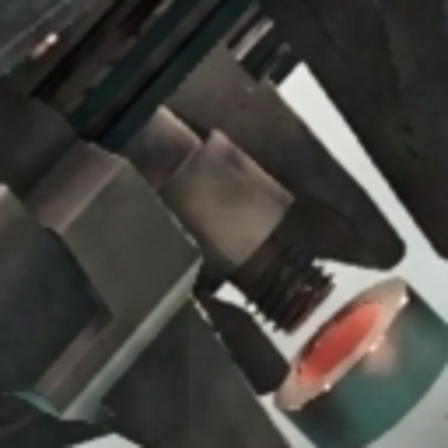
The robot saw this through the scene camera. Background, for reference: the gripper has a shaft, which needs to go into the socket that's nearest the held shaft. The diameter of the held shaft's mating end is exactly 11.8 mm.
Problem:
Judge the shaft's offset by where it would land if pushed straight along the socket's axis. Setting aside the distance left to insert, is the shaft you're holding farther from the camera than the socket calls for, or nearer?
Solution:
Farther
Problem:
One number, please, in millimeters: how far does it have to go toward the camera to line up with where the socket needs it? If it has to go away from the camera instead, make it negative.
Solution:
+4.7 mm
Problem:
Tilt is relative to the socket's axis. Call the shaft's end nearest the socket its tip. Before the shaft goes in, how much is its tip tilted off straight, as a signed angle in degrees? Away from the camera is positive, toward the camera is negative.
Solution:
-13.0°
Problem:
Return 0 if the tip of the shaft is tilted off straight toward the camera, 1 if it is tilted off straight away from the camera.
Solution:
0
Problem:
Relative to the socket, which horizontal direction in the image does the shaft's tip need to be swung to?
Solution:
Left
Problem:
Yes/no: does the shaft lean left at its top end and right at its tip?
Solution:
yes
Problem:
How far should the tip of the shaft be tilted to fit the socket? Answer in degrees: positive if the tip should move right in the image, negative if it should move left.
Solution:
-3.9°
